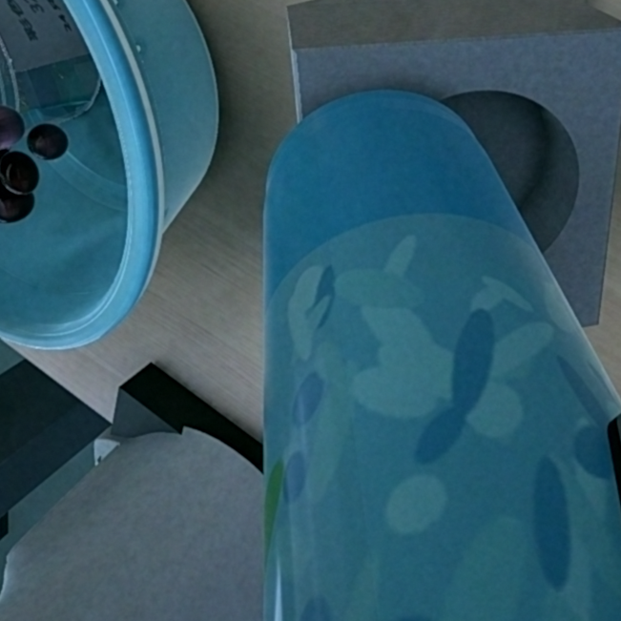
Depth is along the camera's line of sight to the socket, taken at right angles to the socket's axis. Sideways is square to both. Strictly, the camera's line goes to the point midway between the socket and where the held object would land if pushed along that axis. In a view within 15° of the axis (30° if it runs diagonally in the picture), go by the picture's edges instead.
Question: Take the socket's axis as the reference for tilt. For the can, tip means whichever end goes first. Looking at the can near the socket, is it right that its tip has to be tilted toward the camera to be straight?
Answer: No
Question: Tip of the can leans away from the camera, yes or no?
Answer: No
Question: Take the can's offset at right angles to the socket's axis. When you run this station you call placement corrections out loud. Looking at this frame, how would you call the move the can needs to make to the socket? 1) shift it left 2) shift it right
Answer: 2
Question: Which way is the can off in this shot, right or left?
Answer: It's off to the left.
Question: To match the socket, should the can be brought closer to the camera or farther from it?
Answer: Farther
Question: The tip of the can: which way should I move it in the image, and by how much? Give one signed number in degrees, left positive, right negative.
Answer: 3°
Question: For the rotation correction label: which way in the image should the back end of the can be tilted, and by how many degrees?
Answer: Right, 3°
